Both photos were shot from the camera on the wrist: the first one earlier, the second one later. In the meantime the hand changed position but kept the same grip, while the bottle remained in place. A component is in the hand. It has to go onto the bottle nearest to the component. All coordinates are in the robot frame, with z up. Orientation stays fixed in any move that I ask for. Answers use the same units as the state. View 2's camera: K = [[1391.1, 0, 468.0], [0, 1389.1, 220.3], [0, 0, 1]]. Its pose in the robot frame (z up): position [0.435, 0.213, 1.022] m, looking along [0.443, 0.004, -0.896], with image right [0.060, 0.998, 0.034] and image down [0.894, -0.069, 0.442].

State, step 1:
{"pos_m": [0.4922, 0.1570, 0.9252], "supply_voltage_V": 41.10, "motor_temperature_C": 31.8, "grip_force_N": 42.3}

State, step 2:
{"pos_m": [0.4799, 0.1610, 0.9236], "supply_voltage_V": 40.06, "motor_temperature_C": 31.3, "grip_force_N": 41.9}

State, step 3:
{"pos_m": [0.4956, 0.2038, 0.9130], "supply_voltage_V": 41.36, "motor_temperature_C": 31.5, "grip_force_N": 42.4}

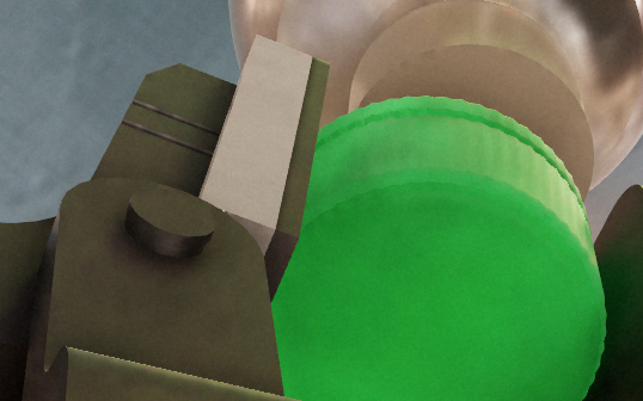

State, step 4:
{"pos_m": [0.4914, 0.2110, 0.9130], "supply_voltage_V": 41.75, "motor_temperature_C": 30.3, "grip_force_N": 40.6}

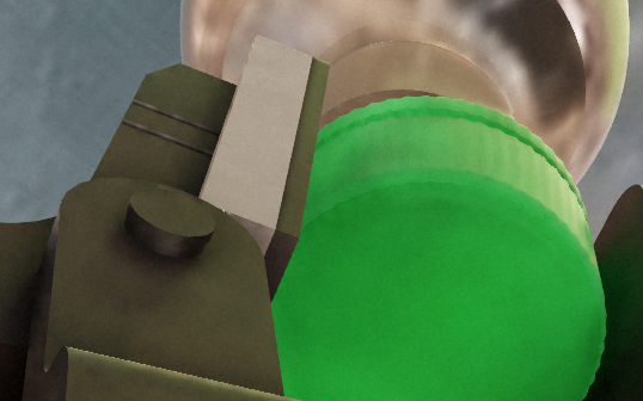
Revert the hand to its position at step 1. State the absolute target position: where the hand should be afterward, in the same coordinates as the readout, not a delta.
[0.4922, 0.1570, 0.9252]
